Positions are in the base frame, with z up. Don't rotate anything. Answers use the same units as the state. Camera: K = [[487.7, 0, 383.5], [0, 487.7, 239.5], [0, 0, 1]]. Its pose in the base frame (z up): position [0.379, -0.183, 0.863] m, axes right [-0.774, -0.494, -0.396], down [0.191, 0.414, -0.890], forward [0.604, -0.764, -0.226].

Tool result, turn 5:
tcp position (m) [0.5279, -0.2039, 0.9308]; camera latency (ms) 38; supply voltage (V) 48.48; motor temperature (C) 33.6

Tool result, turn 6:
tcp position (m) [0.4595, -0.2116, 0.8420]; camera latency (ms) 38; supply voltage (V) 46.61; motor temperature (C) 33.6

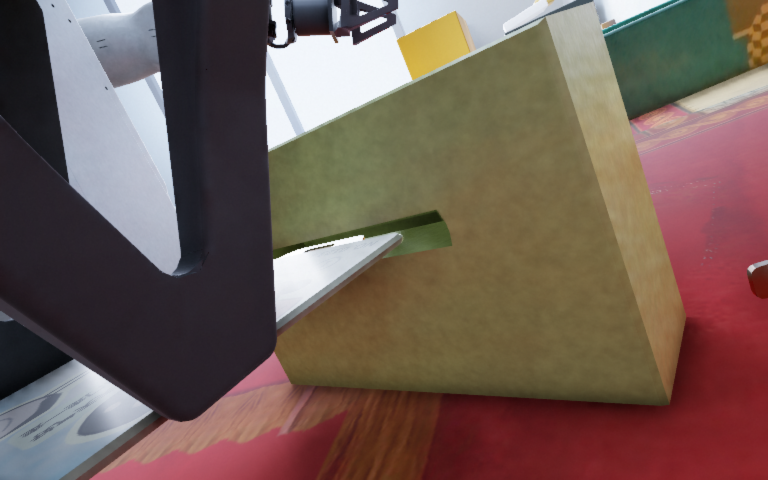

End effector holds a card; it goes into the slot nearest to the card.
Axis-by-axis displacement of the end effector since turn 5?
[-0.0684, -0.0077, -0.0888]
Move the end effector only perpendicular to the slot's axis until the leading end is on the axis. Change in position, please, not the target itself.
[-0.0010, 0.0001, -0.0022]
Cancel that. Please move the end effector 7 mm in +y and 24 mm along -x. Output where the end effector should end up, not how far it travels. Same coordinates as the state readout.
[0.4355, -0.2046, 0.8420]
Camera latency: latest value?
38 ms
